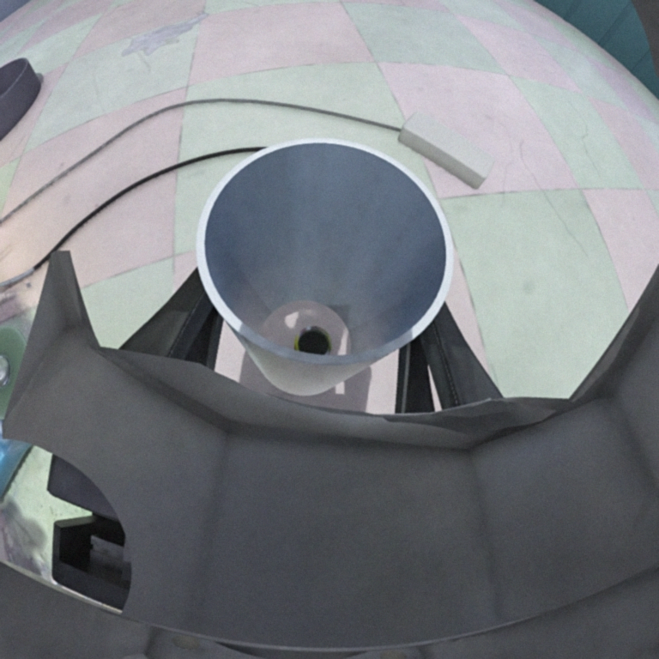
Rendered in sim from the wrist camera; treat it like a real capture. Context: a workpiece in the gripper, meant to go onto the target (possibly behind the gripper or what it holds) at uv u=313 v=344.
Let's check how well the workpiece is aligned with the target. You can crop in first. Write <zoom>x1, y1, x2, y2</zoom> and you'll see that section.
<zoom>230, 280, 370, 420</zoom>
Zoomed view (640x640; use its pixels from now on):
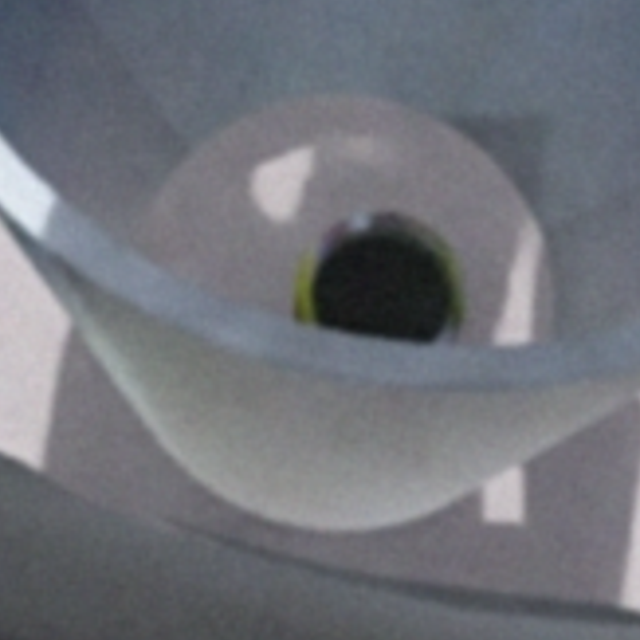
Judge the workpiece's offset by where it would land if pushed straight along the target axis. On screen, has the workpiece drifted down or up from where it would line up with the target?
Down
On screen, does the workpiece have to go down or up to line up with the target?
Up
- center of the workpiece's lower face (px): (341, 299)
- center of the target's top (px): (381, 294)
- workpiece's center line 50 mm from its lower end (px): (362, 201)
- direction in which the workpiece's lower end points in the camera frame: [-0.11, 0.24, 0.96]
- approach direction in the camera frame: [-0.10, 0.24, 0.97]
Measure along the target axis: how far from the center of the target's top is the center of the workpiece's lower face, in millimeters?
Unclear from nearly end-on: roughly 0 to 17 mm. A look from the side would settle it.
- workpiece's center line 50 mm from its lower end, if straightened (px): (357, 202)
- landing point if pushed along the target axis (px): (340, 302)
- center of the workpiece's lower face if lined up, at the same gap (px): (382, 291)
